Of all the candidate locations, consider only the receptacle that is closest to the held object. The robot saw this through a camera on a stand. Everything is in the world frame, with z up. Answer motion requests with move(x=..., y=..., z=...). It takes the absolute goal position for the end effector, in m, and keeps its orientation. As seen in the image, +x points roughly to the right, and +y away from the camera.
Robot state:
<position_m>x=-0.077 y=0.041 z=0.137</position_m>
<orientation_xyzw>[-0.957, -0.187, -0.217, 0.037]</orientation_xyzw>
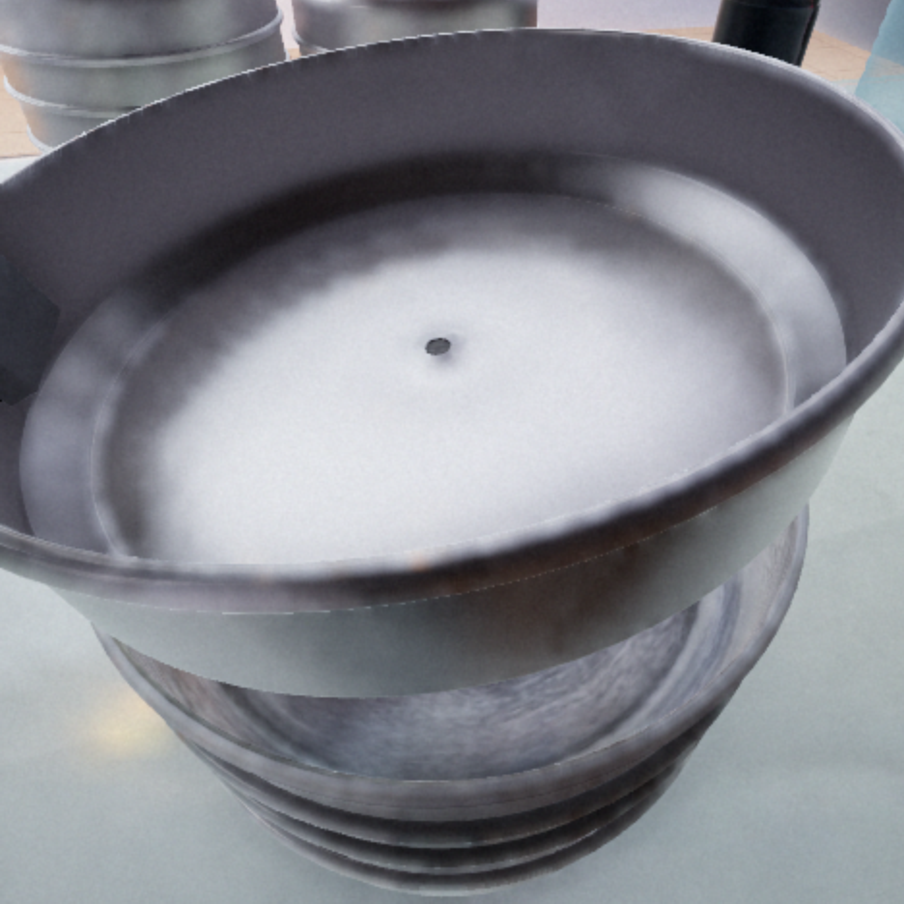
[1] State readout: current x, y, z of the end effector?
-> x=-0.077 y=0.041 z=0.137
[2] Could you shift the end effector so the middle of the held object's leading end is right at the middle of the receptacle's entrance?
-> move(x=-0.075, y=0.042, z=0.119)
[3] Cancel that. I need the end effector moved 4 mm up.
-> move(x=-0.077, y=0.041, z=0.141)
